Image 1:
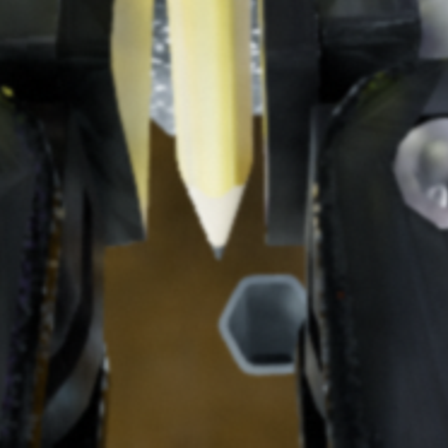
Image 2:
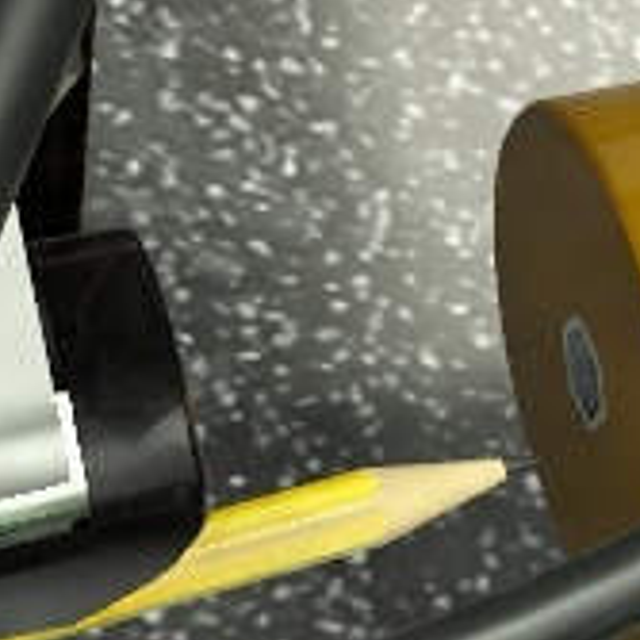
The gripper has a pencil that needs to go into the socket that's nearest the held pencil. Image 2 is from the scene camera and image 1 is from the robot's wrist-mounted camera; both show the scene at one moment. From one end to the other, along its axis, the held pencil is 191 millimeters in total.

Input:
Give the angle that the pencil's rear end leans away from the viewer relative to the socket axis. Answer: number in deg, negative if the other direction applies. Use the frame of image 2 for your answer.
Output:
+5
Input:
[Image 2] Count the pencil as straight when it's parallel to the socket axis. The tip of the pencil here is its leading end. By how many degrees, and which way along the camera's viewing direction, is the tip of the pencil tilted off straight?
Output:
5° toward the camera
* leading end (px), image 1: [219, 257]
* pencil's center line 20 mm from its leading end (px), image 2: [329, 519]
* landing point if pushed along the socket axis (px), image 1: [220, 283]
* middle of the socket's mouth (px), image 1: [270, 323]
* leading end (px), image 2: [539, 459]
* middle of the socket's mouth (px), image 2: [583, 373]
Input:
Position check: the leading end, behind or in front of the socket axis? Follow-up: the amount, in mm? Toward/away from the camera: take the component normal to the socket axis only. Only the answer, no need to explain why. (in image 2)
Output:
0 mm
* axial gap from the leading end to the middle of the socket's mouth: 6 mm
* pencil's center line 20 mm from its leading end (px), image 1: [214, 135]
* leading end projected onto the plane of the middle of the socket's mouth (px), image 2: [600, 445]
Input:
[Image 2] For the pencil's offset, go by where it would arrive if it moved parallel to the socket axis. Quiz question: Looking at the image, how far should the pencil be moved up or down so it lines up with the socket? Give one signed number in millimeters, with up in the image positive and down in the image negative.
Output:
+7 mm
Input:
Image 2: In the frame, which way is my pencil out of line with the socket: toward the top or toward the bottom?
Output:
bottom
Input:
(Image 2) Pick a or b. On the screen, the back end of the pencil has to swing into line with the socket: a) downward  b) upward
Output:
b
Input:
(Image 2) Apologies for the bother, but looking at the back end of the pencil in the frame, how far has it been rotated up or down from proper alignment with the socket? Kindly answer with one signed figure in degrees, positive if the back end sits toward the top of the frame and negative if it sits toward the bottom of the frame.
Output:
-4°
